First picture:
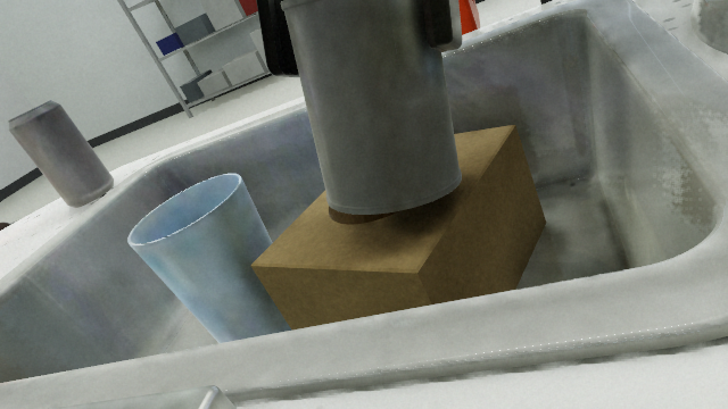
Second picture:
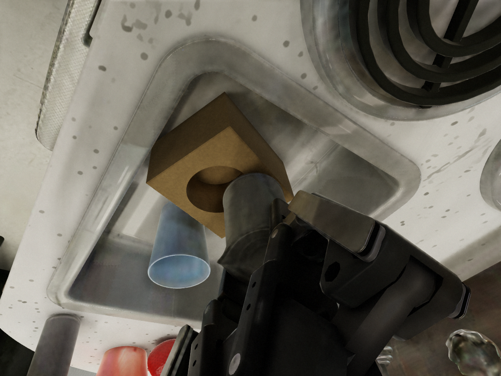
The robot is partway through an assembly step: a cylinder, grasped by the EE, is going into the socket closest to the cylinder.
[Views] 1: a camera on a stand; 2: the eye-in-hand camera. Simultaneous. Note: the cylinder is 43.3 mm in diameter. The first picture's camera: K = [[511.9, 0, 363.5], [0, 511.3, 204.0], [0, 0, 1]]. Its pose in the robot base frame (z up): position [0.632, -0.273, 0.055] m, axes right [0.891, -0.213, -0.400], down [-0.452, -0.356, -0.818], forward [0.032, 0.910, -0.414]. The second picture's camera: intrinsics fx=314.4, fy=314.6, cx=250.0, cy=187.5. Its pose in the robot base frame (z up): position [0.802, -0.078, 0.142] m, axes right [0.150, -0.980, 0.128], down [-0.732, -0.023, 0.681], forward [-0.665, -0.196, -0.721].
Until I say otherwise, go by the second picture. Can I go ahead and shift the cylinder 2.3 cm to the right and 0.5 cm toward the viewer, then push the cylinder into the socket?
Not yet. That move goes the wrong way. Swing the cylinder's rear end 13.7° away from the viewer, pivoting on its leading end. Move the cylinder 2.3 cm to the left and 0.5 cm toward the viewer. Then slide it straight in.
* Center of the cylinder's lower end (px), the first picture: (393, 187)
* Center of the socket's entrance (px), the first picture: (384, 187)
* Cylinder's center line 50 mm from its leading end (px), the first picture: (362, 25)
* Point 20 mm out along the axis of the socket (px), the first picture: (362, 140)
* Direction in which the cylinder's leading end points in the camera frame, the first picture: [0.20, 0.92, 0.34]
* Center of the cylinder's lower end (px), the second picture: (253, 199)
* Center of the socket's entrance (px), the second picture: (219, 190)
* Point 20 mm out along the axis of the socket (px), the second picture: (220, 211)
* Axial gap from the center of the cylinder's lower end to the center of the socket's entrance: 0.9 cm
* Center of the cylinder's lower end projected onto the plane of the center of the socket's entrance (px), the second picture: (251, 191)
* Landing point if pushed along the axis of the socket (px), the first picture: (403, 210)
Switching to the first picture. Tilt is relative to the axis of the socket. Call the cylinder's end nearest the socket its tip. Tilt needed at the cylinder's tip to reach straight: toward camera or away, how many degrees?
Away, 4.9°
